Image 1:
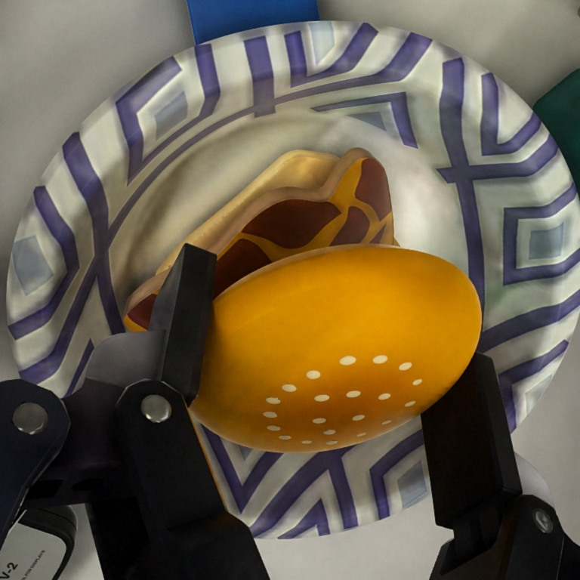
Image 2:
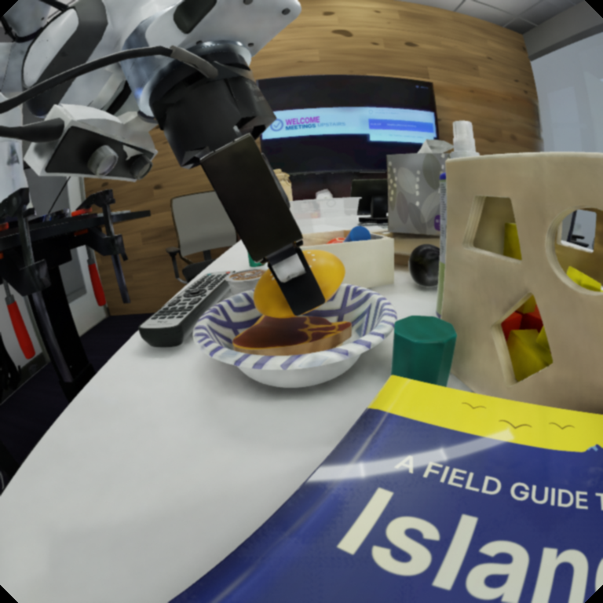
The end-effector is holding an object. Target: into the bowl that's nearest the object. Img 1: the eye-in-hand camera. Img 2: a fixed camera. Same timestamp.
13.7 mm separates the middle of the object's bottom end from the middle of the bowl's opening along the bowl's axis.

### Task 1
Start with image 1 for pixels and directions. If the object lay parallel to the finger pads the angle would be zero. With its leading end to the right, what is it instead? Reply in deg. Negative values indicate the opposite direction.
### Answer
-13
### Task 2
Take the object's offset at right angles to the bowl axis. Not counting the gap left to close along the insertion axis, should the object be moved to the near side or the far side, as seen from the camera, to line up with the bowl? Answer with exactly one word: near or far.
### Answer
far
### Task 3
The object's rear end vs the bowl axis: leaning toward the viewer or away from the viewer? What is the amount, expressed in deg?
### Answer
23° away
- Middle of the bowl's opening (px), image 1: (314, 334)
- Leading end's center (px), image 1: (324, 335)
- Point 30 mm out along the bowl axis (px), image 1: (338, 404)
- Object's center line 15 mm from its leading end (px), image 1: (339, 389)
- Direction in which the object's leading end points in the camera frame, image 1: [-0.19, -0.76, 0.62]
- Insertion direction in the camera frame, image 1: [-0.15, -0.46, 0.88]
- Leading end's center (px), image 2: (300, 289)
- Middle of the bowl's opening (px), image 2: (293, 309)
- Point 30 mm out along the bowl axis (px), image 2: (289, 270)
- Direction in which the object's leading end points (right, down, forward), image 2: [0.37, 0.75, 0.55]
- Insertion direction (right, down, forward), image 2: [0.08, 0.93, 0.35]
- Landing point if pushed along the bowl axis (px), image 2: (302, 306)
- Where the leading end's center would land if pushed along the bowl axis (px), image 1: (313, 307)
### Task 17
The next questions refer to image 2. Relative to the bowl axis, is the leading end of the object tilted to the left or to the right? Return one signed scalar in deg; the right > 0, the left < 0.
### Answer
18
